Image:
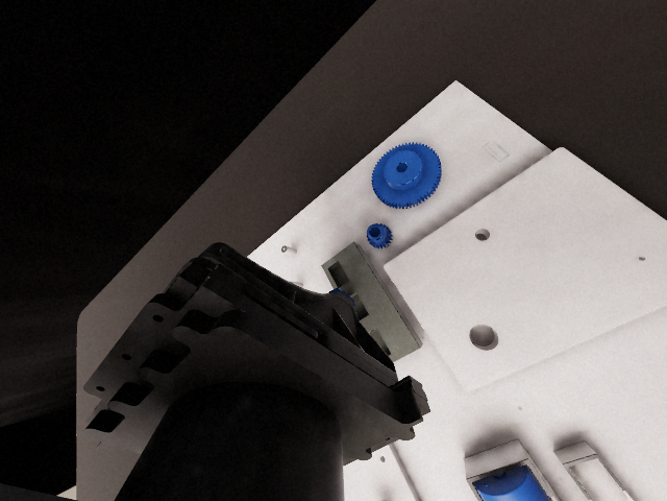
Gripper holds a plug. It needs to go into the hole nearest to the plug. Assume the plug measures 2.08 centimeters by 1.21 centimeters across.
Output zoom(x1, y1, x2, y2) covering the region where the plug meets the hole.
zoom(300, 250, 410, 360)
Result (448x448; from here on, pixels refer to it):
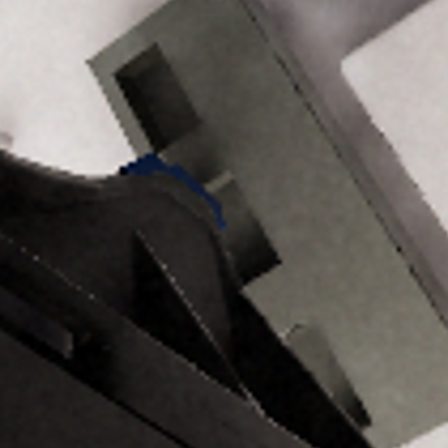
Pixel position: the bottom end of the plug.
(188, 196)
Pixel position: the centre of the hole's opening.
(229, 231)
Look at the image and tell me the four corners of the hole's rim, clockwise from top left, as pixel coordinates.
(180, 201), (229, 169), (282, 262), (230, 294)
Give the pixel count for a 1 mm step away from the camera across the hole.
4.4
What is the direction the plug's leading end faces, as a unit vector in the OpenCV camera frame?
[0.39, -0.03, 0.92]
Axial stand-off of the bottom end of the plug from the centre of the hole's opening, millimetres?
Can't tell exactly from this far: about 0 to 17 mm. A closer look would settle it.
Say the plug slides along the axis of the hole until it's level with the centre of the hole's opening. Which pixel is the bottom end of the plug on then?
(198, 196)
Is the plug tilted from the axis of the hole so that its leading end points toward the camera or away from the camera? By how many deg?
Unclear from this view: probably between 10° toward and 19° away. A closer look or another angle would help.
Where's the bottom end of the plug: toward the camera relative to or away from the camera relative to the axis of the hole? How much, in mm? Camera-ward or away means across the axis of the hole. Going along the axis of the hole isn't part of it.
Away, 7 mm
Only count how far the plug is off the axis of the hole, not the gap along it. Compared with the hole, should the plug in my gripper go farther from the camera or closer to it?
It should go closer to the camera.
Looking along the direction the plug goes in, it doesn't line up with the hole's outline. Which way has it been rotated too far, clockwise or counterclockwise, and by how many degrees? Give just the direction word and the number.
counterclockwise 14
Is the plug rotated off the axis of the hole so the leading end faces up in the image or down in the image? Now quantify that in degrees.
Unclear from this view: somewhere between 22° up and 7° down. A closer look or another angle would help.
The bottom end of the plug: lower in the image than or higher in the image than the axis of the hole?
Higher
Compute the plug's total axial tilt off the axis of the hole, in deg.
13°
